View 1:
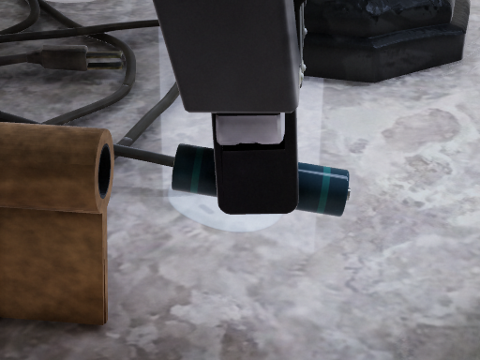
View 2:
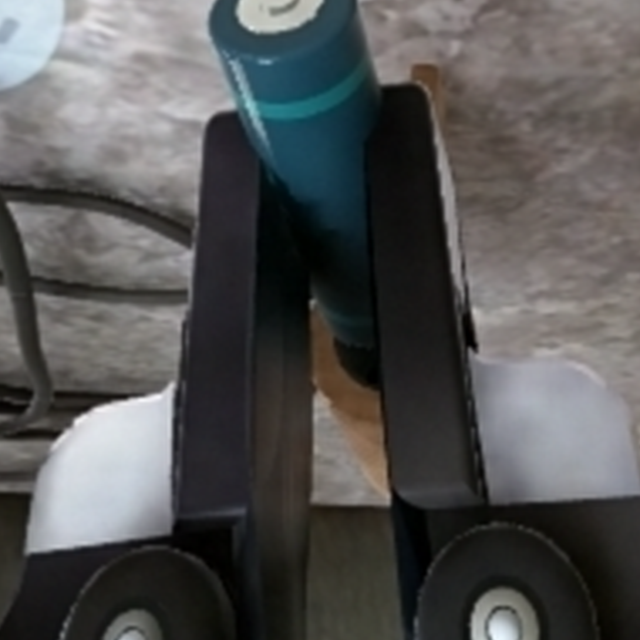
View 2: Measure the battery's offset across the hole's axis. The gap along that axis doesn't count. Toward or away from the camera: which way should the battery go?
Away from the camera

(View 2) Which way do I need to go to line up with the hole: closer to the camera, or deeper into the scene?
Deeper into the scene.

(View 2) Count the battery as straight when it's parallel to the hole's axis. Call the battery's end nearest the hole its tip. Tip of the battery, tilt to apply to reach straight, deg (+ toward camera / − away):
-7°

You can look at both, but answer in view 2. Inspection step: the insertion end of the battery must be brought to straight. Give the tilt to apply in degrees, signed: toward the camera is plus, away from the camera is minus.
-7°

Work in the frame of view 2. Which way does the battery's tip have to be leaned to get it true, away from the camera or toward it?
Away
